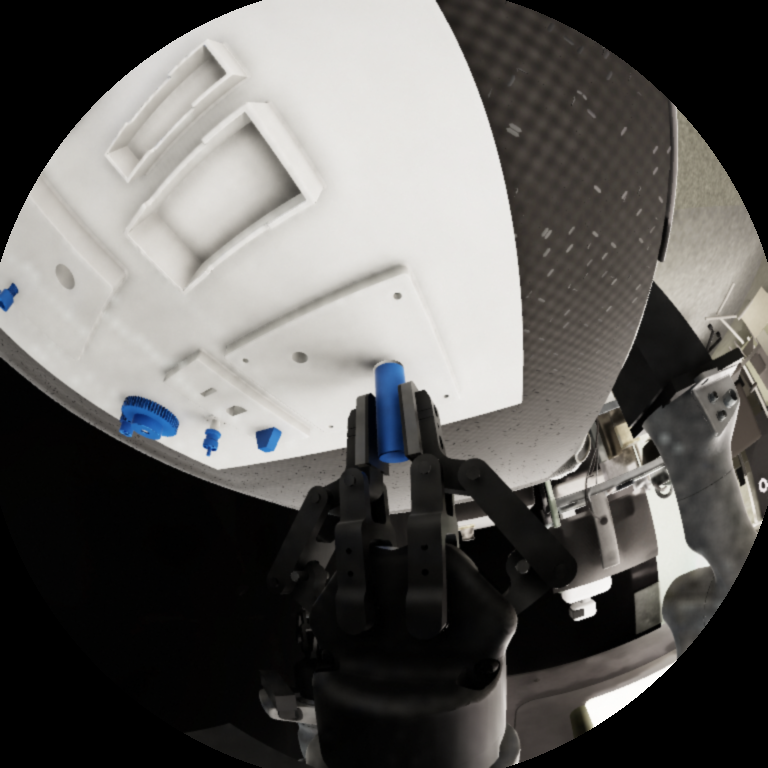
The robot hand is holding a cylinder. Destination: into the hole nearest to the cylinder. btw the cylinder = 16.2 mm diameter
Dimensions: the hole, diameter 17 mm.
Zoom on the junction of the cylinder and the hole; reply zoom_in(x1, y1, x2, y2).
zoom_in(310, 330, 460, 480)
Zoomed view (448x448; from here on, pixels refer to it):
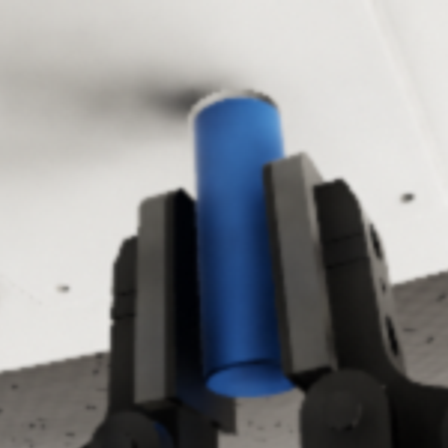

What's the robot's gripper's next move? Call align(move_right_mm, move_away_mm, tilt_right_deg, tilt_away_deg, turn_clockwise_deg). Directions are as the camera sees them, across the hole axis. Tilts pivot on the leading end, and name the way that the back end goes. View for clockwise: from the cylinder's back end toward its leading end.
align(-0.5, 3.9, 0, 0, 0)
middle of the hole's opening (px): (234, 119)
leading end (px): (236, 123)
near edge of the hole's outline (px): (231, 90)
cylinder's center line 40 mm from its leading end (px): (252, 326)
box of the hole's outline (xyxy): [188, 90, 279, 146]
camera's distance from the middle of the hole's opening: 15.6 cm
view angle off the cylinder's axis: 53°
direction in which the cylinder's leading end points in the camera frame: [-0.05, -0.82, 0.57]
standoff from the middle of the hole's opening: 4 mm
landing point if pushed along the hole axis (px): (235, 106)
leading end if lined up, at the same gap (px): (235, 136)
